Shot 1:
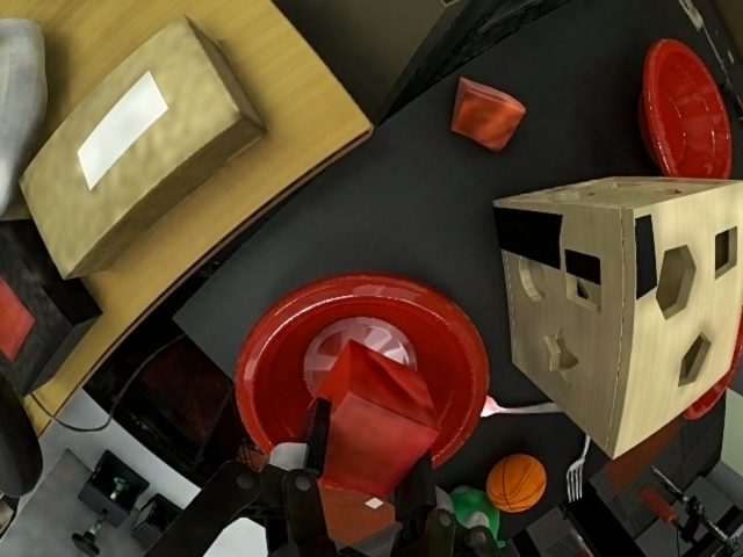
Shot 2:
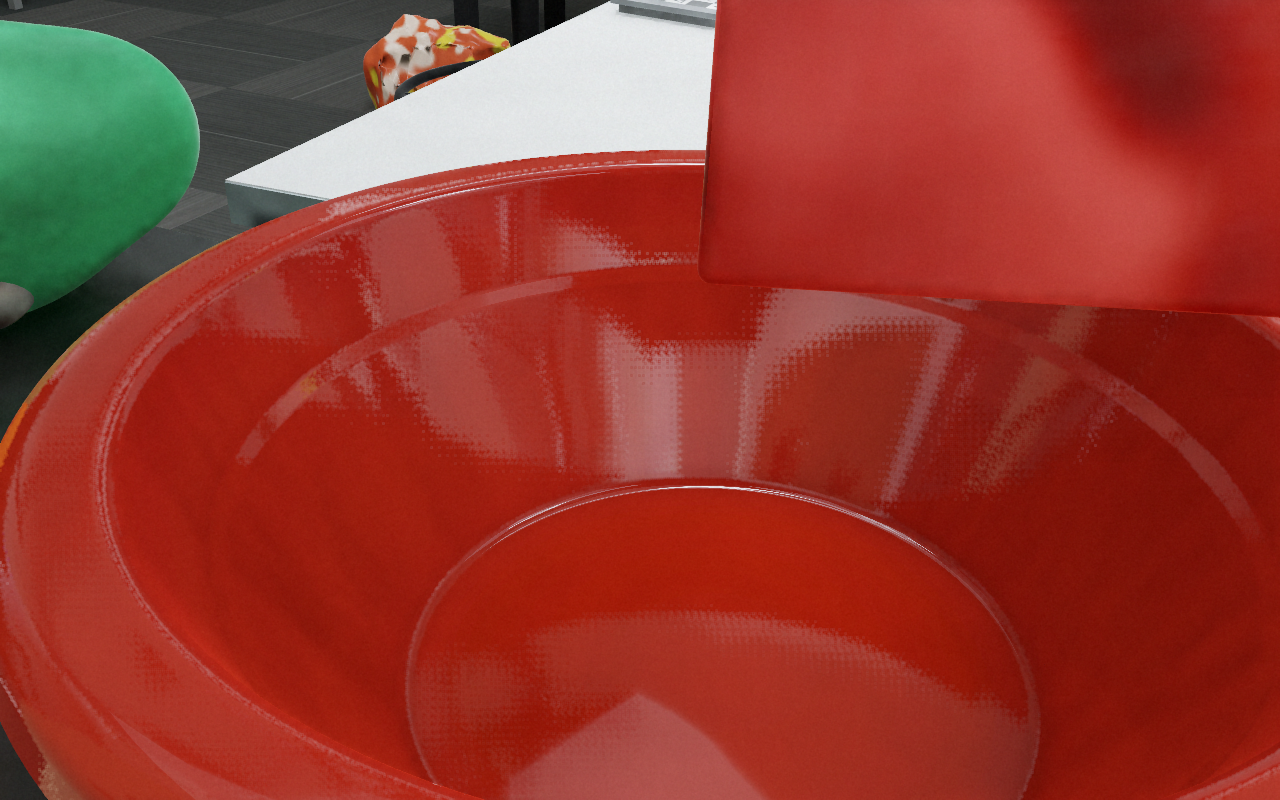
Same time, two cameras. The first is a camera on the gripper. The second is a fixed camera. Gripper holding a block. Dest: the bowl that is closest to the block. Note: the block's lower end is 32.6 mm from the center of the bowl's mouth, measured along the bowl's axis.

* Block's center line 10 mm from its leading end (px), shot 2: [976, 85]
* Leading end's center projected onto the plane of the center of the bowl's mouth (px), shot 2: [910, 484]
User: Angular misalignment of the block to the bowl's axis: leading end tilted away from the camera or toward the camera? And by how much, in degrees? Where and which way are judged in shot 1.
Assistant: 0 degrees
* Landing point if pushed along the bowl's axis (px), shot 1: [360, 364]
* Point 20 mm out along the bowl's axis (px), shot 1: [369, 423]
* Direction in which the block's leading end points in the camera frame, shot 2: [0.00, 0.86, 0.51]
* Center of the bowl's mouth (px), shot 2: [739, 359]
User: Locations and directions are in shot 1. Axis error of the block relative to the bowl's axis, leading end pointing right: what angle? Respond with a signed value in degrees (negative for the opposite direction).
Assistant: -1
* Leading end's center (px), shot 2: [959, 193]
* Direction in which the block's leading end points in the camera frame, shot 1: [-0.12, -0.22, 0.97]
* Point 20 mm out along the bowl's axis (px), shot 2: [749, 210]
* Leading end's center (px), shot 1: [364, 391]
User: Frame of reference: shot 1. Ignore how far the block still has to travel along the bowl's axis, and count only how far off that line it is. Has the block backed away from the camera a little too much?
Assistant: No
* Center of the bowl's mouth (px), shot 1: [366, 405]
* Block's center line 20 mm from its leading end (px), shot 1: [369, 412]
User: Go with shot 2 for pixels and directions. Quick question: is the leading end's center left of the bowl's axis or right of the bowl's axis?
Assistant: Right
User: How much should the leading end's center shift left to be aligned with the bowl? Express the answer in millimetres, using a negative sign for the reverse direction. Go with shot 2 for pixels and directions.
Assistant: 21
